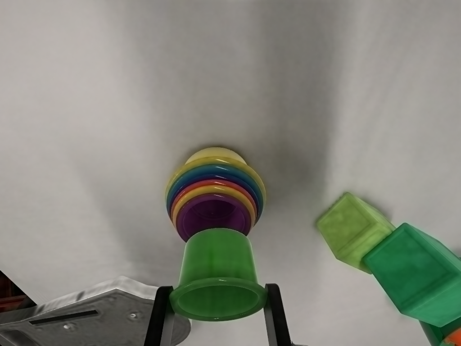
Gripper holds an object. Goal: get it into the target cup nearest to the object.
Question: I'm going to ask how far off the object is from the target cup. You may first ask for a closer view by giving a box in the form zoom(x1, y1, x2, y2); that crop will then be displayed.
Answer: zoom(110, 160, 280, 330)
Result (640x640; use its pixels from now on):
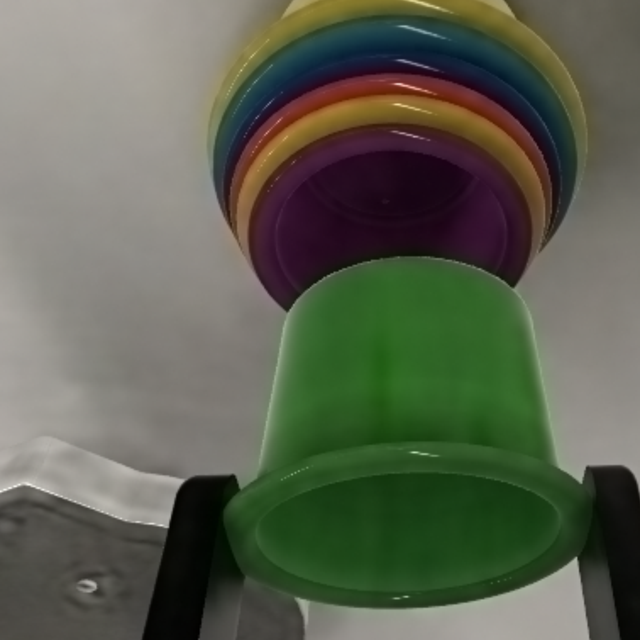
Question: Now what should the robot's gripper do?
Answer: Swing the object's tail end 9.8° toward the camera, pivoting on its leading end. Shift the object 3.2 mm left and 1.7 mm away from the camera. Then guide it straight in.
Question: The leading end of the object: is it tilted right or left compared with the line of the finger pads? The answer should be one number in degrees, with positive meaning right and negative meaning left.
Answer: 0.0
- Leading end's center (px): (409,323)
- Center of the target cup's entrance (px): (392,249)
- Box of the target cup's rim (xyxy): [271, 153, 509, 333]
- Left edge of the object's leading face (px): (291,325)
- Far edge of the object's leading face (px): (408,384)
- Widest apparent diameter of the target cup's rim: 239 px
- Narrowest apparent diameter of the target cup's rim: 179 px
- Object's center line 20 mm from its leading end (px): (409,432)
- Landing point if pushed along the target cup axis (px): (407,242)
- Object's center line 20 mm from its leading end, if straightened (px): (410,420)
